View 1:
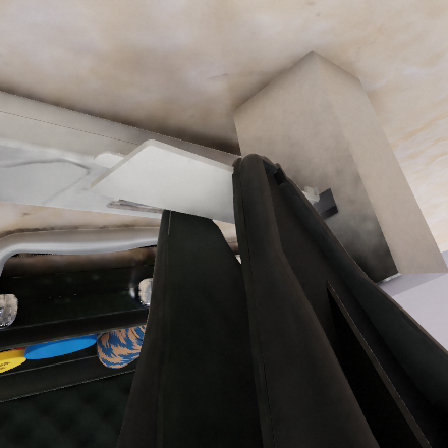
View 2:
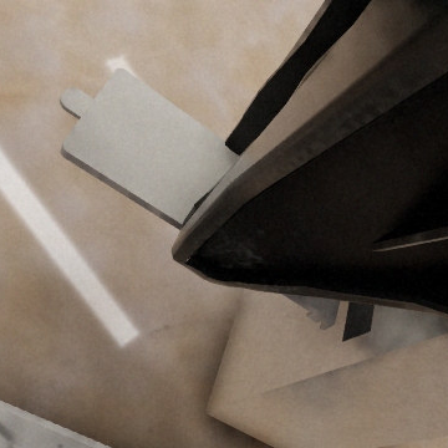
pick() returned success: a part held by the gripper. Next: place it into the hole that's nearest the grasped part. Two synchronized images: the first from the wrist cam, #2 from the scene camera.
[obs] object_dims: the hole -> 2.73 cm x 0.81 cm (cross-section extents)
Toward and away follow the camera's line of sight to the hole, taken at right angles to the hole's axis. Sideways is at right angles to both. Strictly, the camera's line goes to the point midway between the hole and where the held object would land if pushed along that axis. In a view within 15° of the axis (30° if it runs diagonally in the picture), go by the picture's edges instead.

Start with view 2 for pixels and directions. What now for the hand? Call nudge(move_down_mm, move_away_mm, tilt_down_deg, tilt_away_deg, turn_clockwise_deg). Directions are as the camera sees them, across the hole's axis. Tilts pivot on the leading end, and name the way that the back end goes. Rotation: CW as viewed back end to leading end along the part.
nudge(-2.5, -1.4, -2, -5, -2)
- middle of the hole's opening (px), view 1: (302, 218)
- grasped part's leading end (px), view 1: (290, 210)
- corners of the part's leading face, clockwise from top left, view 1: (263, 217), (317, 187), (320, 202), (265, 231)
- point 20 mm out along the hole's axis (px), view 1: (259, 212)
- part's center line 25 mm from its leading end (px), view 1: (234, 193)
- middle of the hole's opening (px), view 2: (364, 284)
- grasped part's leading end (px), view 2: (342, 282)
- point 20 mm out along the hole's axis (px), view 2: (297, 234)
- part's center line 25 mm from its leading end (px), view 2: (249, 220)
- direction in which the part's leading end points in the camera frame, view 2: [0.80, 0.49, 0.35]
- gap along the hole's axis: 4.0 mm
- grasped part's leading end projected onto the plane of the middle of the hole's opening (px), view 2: (355, 291)
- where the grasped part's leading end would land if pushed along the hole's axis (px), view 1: (298, 211)
